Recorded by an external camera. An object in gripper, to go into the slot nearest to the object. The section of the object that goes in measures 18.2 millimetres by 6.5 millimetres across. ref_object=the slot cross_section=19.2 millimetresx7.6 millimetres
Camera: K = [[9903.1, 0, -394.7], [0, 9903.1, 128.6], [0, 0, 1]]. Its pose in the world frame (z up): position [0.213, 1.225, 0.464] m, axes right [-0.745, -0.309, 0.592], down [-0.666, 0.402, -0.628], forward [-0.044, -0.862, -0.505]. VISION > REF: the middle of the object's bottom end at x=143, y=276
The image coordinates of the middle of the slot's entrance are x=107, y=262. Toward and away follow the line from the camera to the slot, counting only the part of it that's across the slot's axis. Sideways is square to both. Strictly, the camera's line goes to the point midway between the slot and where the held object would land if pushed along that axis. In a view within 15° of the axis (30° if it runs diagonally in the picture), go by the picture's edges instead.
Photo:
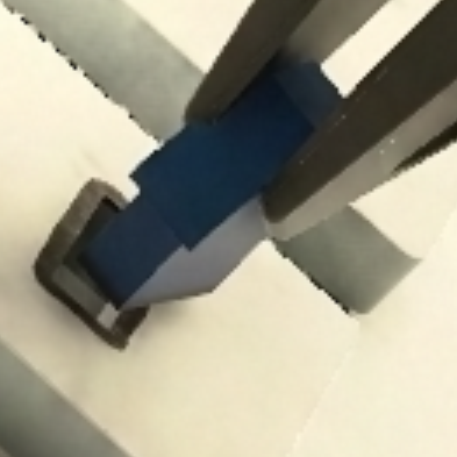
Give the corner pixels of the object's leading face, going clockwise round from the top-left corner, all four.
x=74, y=258, x=169, y=241, x=211, y=293, x=116, y=311
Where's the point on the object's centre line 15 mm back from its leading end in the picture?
x=245, y=171
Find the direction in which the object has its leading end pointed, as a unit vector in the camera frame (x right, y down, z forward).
[-0.61, 0.66, 0.44]
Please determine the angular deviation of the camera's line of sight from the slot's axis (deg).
61
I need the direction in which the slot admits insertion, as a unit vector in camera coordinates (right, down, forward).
[-0.59, 0.63, 0.51]
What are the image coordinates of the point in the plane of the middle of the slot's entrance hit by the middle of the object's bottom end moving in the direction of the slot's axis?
x=128, y=290
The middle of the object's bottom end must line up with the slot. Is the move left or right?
Left
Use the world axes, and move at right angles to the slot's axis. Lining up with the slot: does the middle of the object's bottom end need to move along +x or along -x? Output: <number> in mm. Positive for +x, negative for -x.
3.2
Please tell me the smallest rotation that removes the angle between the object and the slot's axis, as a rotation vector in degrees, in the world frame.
[-4, 0, 0]
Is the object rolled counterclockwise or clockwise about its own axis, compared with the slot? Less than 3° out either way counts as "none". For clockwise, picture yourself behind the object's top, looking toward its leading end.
Clockwise
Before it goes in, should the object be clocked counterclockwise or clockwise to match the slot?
counterclockwise
